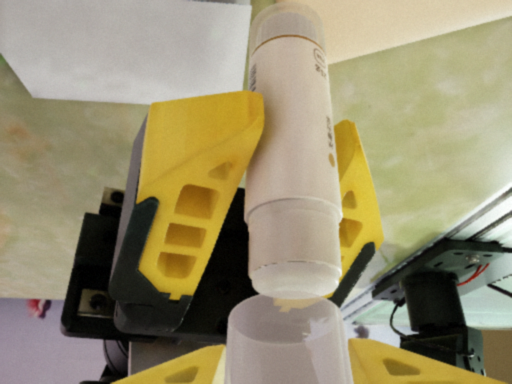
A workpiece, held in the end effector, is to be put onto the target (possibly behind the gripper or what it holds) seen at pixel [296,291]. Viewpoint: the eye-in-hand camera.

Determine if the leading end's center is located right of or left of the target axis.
left
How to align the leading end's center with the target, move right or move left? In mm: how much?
right, 2.9 mm
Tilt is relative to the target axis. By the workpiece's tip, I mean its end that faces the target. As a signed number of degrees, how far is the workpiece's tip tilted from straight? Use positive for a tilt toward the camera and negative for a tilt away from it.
-15.4°
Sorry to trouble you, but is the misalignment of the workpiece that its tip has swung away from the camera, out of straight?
Yes
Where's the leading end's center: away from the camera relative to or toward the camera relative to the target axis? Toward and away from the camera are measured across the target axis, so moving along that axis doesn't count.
toward
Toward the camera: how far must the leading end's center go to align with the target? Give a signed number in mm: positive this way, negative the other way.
-2.6
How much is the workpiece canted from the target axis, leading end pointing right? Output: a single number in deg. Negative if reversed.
-0.7
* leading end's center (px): (285, 320)
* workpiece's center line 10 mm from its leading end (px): (287, 365)
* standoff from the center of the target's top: 7.2 mm
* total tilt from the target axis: 15.5°
